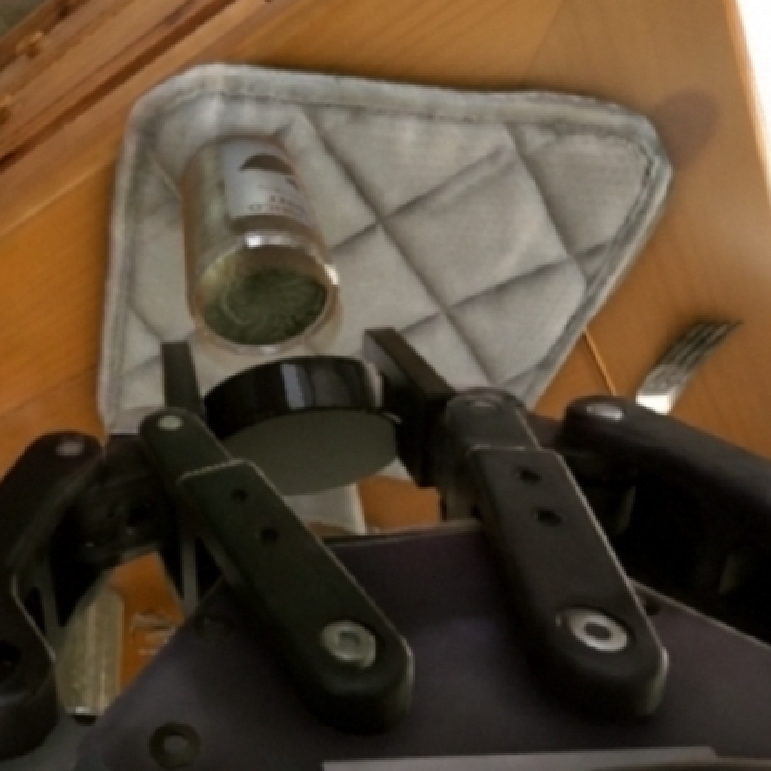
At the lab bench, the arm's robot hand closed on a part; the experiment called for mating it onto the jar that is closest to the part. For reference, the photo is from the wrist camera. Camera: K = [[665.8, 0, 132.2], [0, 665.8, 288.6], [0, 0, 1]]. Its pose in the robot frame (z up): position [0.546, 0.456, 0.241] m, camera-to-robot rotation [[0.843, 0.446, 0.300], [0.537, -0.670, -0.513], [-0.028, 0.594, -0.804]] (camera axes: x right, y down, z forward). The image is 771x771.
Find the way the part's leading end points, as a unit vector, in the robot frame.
[-0.20, 0.17, -0.97]
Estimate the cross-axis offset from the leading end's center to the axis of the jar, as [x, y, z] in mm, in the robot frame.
[2.0, -3.5, 0.0]
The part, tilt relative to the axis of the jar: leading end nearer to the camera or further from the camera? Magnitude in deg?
15° nearer
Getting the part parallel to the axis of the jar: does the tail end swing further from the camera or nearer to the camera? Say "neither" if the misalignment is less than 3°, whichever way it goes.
Nearer
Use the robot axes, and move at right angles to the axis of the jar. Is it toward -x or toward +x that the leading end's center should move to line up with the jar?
+x
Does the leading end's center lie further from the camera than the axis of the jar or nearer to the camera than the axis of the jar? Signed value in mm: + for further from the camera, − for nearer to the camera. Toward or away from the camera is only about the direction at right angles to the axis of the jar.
-4
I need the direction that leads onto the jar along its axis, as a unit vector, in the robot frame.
[0.00, 0.00, -1.00]
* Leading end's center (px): [291, 408]
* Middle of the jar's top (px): [268, 325]
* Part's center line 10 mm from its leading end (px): [300, 448]
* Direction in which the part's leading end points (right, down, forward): [-0.05, -0.77, 0.63]
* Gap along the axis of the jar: 35 mm
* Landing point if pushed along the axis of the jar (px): [270, 314]
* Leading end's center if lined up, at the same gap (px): [288, 420]
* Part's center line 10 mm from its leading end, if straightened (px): [299, 442]
